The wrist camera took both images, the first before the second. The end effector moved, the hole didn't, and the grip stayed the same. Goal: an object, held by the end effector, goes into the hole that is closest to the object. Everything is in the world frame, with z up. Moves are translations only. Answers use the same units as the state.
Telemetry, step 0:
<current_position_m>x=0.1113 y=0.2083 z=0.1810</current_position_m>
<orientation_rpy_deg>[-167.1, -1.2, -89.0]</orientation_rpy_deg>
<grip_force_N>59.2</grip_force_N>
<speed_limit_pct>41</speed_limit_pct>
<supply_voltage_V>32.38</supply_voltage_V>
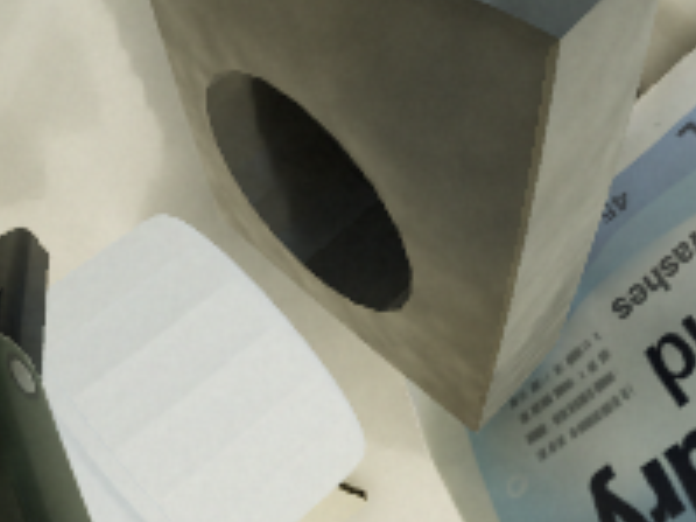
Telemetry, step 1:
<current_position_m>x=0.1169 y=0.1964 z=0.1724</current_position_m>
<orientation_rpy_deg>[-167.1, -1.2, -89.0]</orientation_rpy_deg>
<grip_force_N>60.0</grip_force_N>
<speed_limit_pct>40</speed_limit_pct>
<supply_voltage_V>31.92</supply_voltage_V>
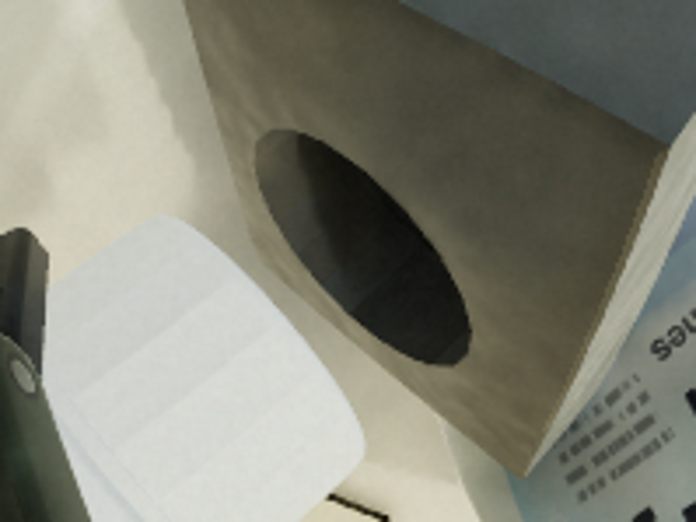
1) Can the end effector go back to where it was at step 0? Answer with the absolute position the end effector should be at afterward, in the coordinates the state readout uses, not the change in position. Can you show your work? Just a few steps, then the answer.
Now at x=0.1169 y=0.1964 z=0.1724
Move by x=-0.0056 y=0.0119 z=0.0086
x: 0.1169 - 0.0056 = 0.1113
y: 0.1964 + 0.0119 = 0.2083
z: 0.1724 + 0.0086 = 0.1810
Final answer: x=0.1113 y=0.2083 z=0.1810
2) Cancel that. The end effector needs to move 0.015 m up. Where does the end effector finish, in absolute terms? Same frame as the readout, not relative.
x=0.1169 y=0.1964 z=0.1874
